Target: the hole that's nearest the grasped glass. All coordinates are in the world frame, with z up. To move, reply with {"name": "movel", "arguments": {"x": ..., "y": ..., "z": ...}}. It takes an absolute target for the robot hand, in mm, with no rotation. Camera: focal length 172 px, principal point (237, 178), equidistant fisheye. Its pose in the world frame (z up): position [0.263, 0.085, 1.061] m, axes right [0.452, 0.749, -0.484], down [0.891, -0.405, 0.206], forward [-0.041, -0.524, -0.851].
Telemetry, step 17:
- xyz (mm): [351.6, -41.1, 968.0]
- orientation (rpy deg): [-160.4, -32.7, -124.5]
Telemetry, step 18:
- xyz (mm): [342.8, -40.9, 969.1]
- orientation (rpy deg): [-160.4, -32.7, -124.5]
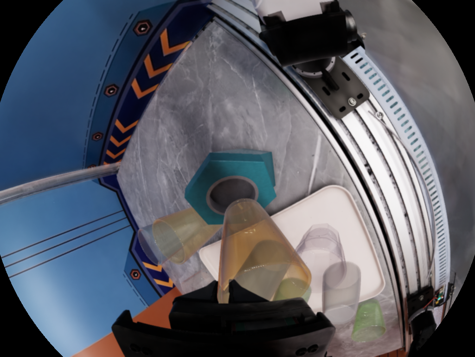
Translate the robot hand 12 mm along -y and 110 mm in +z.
{"name": "movel", "arguments": {"x": 342.8, "y": -52.9, "z": 1079.1}}
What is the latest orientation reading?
[-160.4, -32.7, -124.5]
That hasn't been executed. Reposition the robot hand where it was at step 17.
{"name": "movel", "arguments": {"x": 351.6, "y": -41.1, "z": 968.0}}
